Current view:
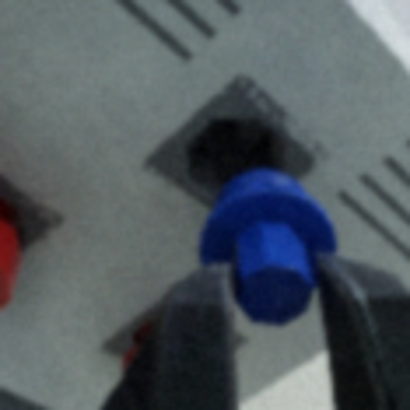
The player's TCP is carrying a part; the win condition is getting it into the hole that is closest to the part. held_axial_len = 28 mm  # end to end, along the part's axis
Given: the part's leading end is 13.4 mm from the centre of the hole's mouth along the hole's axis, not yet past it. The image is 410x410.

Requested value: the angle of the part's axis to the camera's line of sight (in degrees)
29
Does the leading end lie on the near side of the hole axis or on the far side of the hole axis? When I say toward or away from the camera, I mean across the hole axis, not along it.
far side
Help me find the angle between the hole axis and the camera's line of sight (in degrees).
34
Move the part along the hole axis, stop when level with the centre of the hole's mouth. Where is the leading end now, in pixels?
(253, 168)
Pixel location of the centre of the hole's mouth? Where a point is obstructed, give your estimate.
(233, 160)
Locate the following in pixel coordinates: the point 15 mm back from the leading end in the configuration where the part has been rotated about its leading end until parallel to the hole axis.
(270, 262)
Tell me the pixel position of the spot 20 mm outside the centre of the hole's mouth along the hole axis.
(242, 222)
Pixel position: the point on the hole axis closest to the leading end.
(239, 200)
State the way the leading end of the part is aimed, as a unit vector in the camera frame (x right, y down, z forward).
[-0.02, -0.45, 0.89]
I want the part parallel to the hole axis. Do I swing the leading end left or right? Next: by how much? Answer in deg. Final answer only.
1° left
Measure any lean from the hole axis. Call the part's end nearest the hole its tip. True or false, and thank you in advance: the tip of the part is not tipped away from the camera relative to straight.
False
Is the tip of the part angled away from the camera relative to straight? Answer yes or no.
yes
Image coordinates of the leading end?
(260, 208)
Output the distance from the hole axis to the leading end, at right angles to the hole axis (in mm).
4.6
